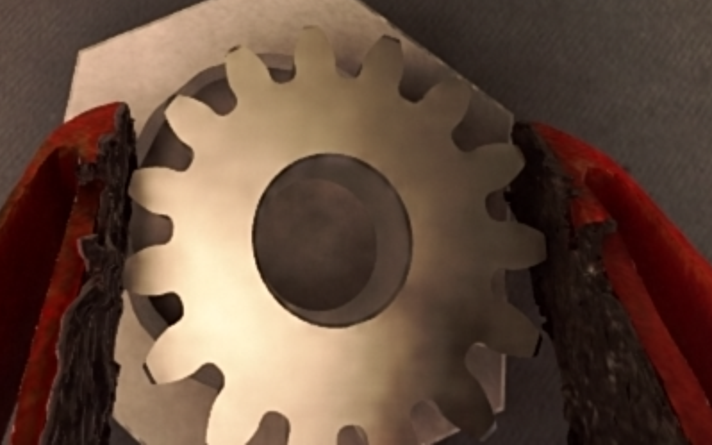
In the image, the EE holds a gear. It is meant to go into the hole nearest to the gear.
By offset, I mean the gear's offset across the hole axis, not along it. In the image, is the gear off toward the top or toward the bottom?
Bottom
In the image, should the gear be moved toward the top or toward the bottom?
Top
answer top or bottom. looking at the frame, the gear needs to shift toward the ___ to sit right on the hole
top
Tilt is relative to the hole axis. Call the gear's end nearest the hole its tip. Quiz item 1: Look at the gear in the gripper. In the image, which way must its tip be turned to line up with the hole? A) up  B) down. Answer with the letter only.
A
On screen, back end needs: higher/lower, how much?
Lower, 4°
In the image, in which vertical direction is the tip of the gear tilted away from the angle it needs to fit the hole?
Down
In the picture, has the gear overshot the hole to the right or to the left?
It has overshot to the right.
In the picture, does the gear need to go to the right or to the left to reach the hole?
It needs to go to the left.
